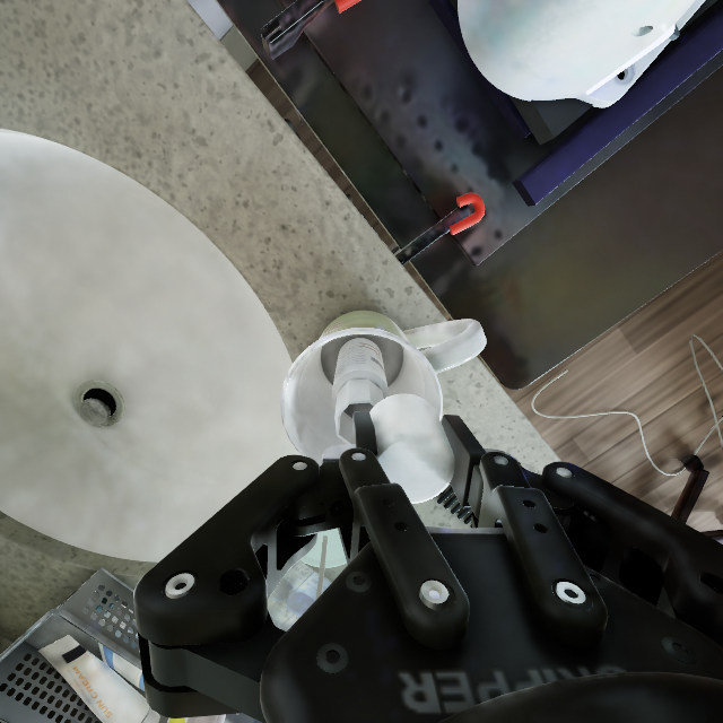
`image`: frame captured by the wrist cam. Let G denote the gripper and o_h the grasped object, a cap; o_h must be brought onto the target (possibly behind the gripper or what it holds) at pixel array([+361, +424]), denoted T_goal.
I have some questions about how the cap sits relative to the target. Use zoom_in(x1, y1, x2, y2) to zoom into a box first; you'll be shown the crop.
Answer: zoom_in(300, 310, 500, 510)
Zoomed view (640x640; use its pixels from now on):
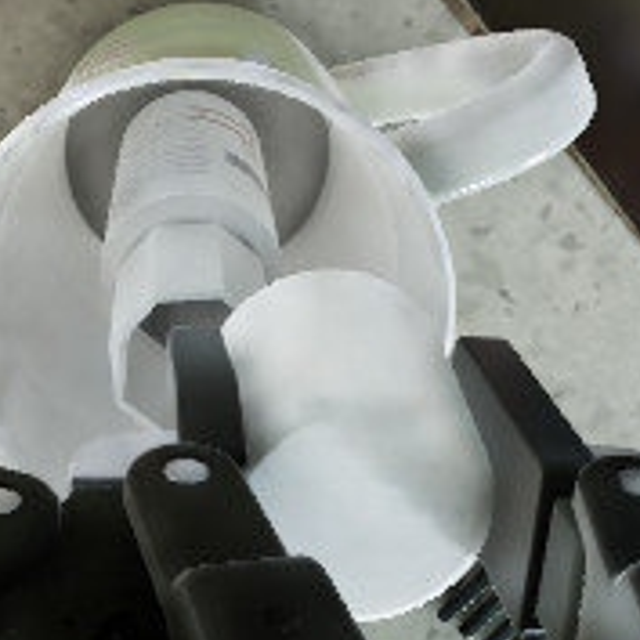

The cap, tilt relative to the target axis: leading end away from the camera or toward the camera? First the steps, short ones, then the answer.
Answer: If it were straight, the cap would be seen about 27° from end-on
It's seen about 30° from end-on
Its back end leans 30 - 27 = 3° away from the camera, so its leading end points toward the camera
=> Toward

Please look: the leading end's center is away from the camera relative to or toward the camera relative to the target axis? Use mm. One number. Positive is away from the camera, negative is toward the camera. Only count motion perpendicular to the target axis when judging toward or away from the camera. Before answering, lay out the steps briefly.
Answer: Leading end at [323, 372], target at [194, 367]
Gap along the axis ≈ 22.7 mm
Pushed straight on, it lands at [307, 308]
Its miss has a component of 43.6 px toward the camera
Scale that way ≈ 5.62 px/mm
Offset = 43.6 / 5.62 = 7.8 mm
=> -7.8
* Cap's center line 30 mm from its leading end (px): [357, 495]
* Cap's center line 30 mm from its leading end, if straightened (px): [351, 484]
